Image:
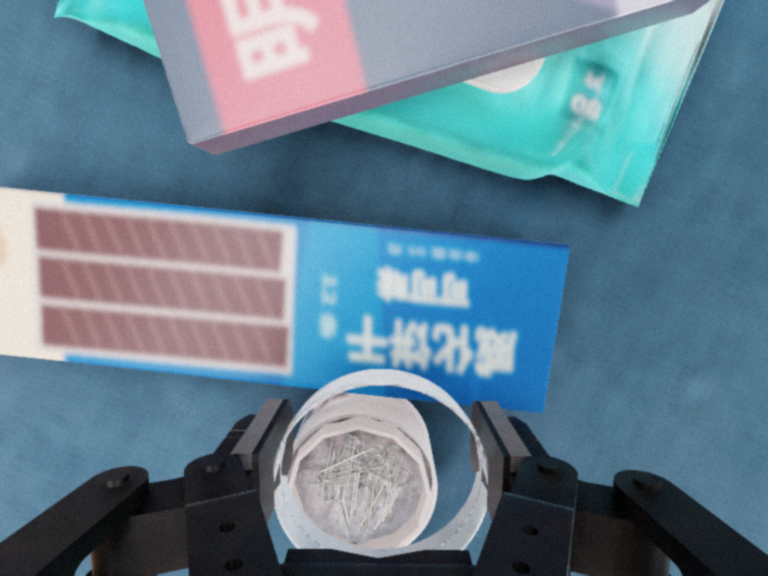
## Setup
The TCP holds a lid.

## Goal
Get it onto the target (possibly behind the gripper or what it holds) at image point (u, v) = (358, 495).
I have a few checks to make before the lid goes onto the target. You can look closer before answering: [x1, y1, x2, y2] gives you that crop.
[190, 126, 640, 576]
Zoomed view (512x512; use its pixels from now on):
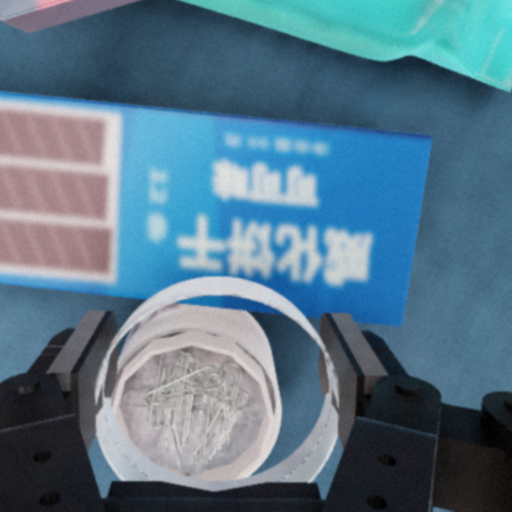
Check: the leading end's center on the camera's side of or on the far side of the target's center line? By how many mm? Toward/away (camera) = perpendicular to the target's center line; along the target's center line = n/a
camera's side, 25.0 mm
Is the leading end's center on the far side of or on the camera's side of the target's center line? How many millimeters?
camera's side, 25.0 mm
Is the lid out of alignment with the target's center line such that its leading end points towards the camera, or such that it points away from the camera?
towards
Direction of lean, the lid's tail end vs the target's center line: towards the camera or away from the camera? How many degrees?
away, 2°
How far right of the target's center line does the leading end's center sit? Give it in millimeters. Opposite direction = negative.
6.5
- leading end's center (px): (217, 381)
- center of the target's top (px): (191, 420)
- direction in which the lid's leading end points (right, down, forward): [0.00, -0.16, 0.99]
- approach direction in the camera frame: [0.00, -0.12, 0.99]
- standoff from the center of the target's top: 23.7 mm
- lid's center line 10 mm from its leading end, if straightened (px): (217, 402)
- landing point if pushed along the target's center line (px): (217, 344)
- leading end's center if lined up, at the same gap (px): (187, 470)
